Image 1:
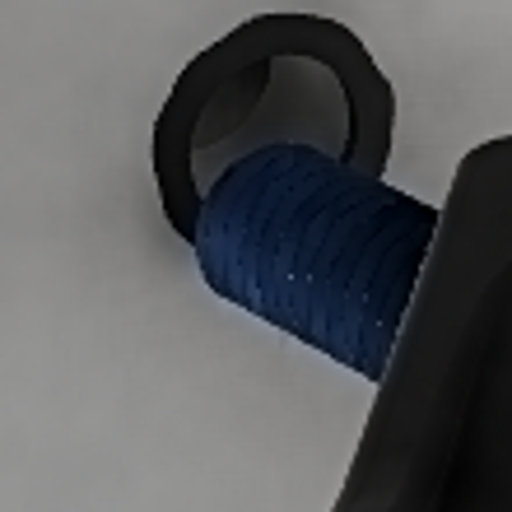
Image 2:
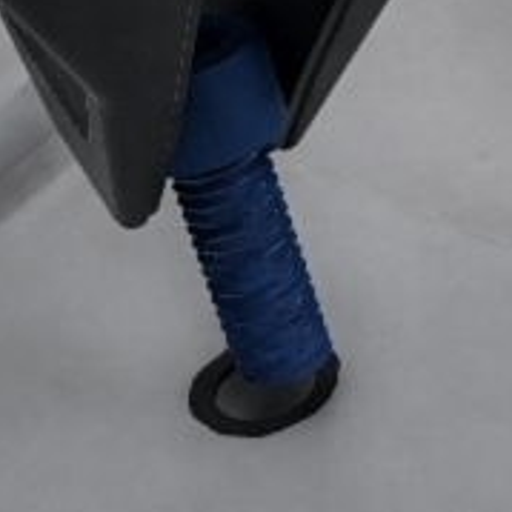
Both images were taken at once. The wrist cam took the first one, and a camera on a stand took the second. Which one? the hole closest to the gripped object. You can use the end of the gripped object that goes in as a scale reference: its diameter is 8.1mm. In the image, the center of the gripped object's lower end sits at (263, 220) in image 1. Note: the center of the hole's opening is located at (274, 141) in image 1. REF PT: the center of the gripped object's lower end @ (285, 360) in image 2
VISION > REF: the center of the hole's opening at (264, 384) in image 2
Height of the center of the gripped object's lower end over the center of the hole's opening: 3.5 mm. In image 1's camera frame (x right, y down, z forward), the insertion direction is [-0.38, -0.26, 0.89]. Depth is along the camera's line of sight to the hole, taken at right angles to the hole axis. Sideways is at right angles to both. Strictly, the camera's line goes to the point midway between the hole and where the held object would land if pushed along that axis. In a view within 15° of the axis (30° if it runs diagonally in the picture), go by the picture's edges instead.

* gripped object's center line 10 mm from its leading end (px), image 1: (395, 287)
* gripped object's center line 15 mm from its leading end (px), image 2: (229, 200)
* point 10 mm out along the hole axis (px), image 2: (236, 292)
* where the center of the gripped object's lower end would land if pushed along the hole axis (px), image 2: (295, 392)
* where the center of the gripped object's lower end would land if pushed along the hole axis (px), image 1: (232, 191)
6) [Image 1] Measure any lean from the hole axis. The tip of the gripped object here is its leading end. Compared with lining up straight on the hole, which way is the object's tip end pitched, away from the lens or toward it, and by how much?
Toward the lens, 6.7°
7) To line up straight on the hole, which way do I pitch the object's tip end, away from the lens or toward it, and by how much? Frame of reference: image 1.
Away from the lens, 6.7°
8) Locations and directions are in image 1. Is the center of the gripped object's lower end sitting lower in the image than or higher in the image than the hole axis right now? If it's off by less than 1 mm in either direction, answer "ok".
lower
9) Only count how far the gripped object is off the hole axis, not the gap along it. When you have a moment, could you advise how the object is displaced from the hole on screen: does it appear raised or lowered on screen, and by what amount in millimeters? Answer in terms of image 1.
Lowered, 3.1 mm
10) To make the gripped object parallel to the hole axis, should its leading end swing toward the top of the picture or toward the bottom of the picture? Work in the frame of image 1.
up
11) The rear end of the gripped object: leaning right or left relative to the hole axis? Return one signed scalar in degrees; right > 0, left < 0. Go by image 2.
-2.3
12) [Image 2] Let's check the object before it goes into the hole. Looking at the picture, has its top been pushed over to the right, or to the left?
Left
